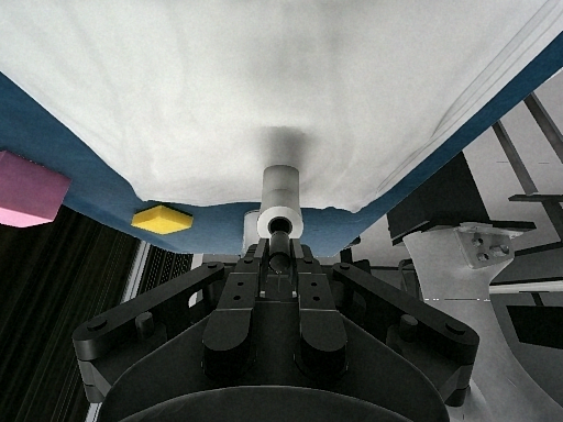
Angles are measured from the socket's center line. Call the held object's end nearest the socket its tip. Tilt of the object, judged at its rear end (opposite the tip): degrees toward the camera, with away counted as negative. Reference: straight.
12°
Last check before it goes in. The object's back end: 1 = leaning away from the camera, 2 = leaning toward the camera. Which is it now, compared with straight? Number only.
2
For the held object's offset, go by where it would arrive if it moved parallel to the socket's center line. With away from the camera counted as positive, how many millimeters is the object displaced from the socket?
-2 mm
